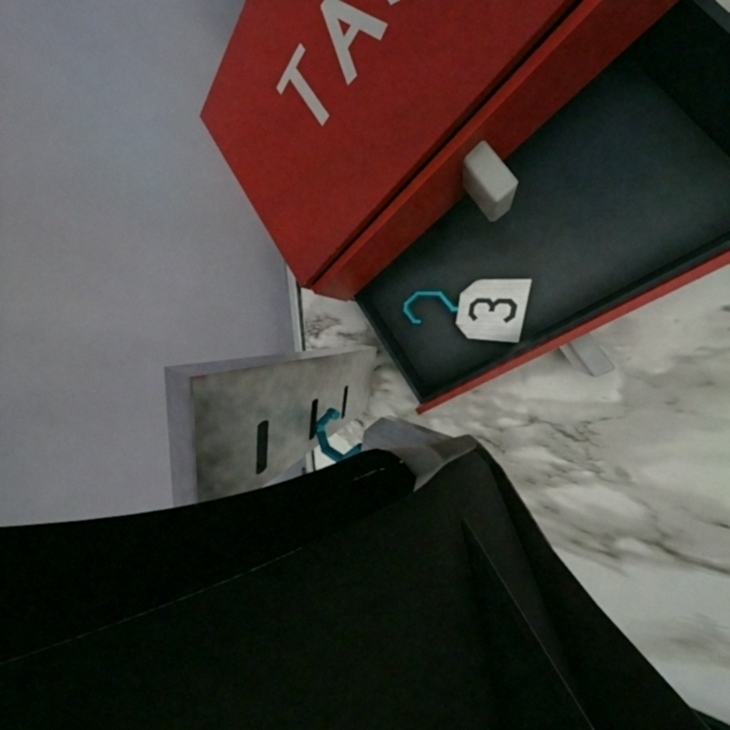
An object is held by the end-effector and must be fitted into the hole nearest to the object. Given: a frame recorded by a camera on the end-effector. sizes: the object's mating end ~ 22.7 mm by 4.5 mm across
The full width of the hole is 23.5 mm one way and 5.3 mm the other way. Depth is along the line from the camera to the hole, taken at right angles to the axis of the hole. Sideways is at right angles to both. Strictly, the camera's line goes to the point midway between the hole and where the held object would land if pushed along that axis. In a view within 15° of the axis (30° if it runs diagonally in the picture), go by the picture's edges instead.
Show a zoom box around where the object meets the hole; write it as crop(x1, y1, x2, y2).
crop(280, 340, 410, 470)
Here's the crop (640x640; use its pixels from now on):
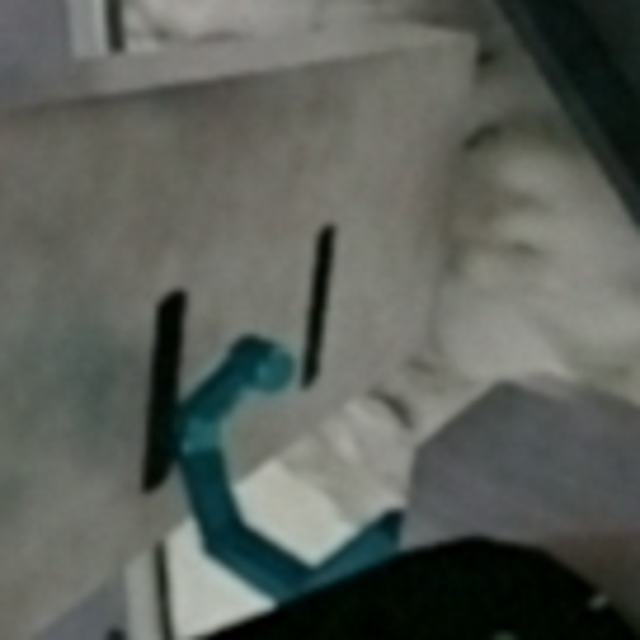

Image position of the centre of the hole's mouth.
(164, 392)

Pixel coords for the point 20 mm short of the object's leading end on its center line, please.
(305, 487)

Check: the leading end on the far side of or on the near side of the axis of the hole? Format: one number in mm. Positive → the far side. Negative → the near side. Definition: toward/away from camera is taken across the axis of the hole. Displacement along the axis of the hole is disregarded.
-1

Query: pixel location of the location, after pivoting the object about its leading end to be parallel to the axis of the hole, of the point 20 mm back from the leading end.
(353, 486)

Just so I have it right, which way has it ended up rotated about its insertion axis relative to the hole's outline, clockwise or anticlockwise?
Clockwise

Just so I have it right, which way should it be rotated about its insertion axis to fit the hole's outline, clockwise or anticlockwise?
Anticlockwise

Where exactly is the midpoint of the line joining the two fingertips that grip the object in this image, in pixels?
(583, 588)

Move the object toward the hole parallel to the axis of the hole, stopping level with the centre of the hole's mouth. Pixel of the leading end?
(154, 408)

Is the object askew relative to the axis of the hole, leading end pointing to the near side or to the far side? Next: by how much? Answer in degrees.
22° to the far side

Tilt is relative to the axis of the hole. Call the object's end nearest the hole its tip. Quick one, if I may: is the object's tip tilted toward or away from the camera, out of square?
Away

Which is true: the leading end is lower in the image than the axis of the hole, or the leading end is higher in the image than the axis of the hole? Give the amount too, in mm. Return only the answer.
2 mm lower

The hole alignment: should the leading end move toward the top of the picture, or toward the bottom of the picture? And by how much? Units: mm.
2 mm up

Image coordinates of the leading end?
(188, 421)

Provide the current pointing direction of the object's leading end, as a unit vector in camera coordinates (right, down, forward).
[-0.69, -0.10, 0.72]
